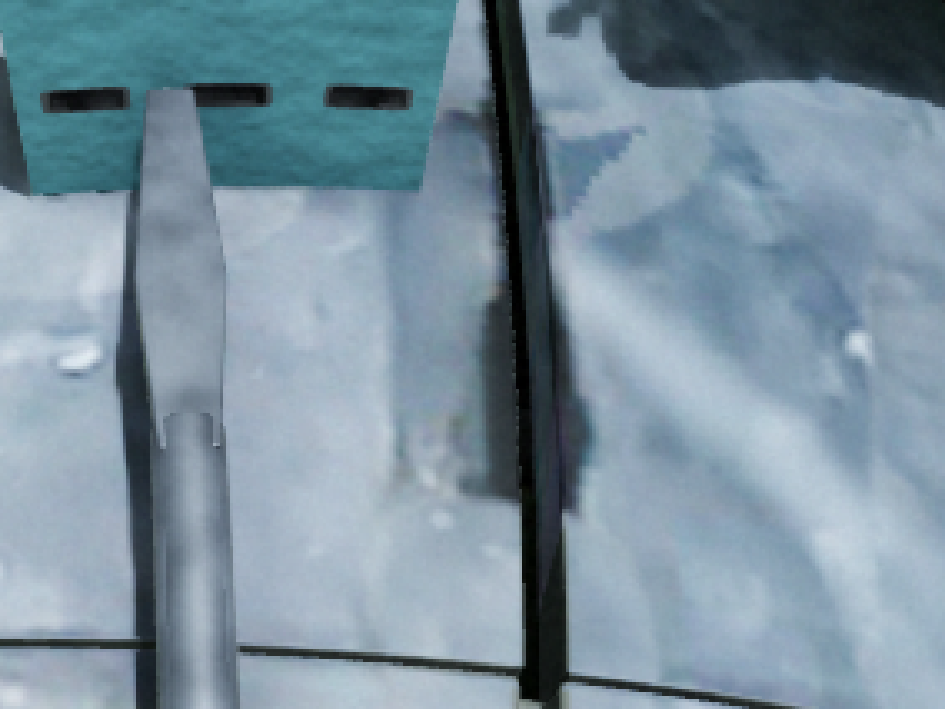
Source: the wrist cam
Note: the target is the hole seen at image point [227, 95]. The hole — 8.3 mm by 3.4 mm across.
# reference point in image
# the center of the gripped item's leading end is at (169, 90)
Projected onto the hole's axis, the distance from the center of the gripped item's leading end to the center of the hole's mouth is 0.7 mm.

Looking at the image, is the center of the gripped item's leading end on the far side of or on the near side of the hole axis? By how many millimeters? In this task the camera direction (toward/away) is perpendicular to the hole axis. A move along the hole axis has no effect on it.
near side, 1.8 mm

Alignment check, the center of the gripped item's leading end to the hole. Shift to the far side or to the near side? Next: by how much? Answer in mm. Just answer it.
far side, 1.8 mm

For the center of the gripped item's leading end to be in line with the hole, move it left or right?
right

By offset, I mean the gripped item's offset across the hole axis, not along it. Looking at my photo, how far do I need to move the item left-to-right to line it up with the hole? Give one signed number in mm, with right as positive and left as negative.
+6.1 mm
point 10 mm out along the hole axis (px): (232, 153)
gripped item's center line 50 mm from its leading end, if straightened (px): (184, 446)
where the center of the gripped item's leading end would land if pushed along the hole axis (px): (169, 86)
